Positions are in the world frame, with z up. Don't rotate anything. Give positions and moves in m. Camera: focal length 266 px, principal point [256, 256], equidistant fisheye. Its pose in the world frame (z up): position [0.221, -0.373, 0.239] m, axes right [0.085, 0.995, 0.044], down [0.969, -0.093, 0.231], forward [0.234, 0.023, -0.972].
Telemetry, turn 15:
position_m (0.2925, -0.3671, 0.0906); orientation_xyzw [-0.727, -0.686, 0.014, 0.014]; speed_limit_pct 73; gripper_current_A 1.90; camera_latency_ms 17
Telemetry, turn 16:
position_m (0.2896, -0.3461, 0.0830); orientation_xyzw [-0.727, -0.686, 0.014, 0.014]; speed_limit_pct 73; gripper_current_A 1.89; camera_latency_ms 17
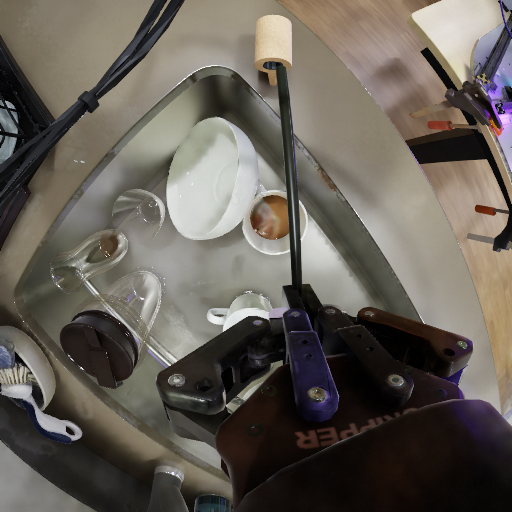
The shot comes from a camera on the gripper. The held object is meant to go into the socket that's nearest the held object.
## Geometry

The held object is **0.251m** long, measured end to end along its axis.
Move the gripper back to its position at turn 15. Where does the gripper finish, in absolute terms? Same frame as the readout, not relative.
(0.2925, -0.3671, 0.0906)
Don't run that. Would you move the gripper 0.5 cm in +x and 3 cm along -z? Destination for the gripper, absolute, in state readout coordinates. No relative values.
(0.2946, -0.3461, 0.0530)
